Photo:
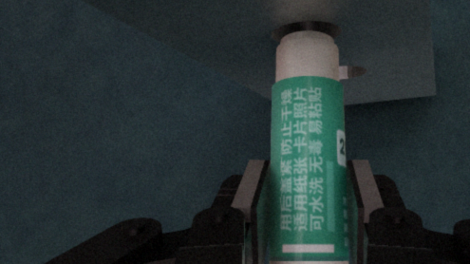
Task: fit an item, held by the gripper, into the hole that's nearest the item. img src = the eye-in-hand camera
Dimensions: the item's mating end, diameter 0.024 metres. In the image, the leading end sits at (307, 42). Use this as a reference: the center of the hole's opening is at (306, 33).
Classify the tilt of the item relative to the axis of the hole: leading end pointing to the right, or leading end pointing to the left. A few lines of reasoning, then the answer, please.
Leading end at (307, 42)
50 mm back along its center line: (308, 187)
If it were straight, that would be at (316, 188)
The difference has a component of 8.0 px to the left
At about 3.13 px/mm, that's 8.0 / 3.13 = 2.6 mm
Its rear end leans asin(2.6 / 50) = 3° that way, so its leading end points to the right
Final answer: right
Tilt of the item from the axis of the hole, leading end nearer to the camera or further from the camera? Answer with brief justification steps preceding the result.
If it were straight, the item would be seen about 72° from end-on
It's seen about 65° from end-on
Its rear end leans 72 - 65 = 7° nearer to the camera, so its leading end points further from the camera
Final answer: further
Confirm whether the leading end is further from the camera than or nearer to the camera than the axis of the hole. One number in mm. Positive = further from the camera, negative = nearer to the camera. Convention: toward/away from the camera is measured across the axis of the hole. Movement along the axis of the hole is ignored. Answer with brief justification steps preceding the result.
Leading end at (307, 42), hole at (306, 33)
Gap along the axis ≈ 3.9 mm
Pushed straight in, it lands at (306, 31)
Its miss has a component of 2.2 px nearer to the camera
Scale that way ≈ 0.95 px/mm
Offset = 2.2 / 0.95 = 2.3 mm
Final answer: -2.3
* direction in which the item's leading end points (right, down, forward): [0.00, -0.95, 0.32]
